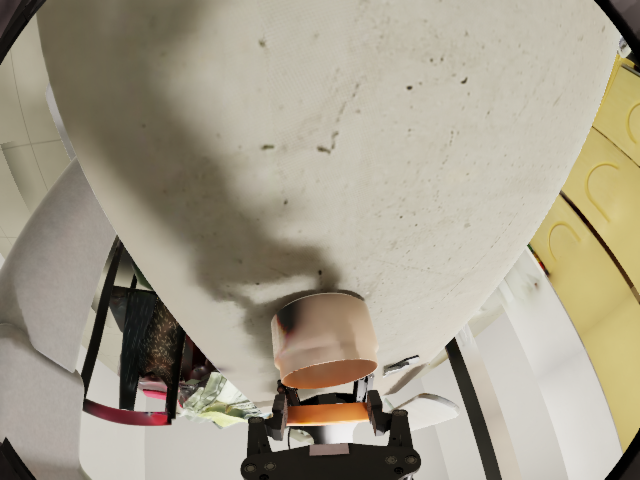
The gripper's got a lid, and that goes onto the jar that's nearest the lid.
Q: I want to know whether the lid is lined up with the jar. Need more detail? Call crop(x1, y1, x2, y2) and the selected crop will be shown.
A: crop(210, 290, 400, 480)
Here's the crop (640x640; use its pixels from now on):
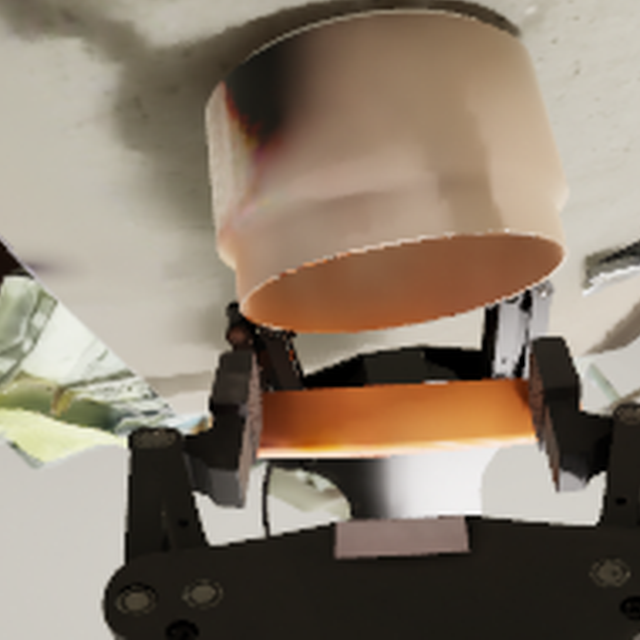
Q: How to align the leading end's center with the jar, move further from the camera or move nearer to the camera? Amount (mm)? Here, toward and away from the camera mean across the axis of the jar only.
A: Unclear from this view: somewhere between 16.0 mm nearer and 1.0 mm nearer. I'd look again from closer, or from another side.
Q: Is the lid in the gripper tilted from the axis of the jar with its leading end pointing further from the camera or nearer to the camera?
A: Nearer
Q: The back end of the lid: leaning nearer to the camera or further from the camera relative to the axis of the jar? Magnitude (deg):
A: Further, 5°
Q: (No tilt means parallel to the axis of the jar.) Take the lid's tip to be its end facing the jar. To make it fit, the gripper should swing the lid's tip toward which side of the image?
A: Left
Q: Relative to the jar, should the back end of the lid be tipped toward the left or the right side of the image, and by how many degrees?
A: Toward the right side, 6 degrees
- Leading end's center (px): (394, 399)
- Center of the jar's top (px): (406, 289)
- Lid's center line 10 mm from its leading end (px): (397, 437)
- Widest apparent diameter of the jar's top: 334 px
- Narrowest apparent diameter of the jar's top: 85 px
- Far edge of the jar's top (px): (410, 325)
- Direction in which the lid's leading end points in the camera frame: [-0.05, -0.79, 0.61]
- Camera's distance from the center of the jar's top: 24.9 cm
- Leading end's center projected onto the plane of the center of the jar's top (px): (377, 300)
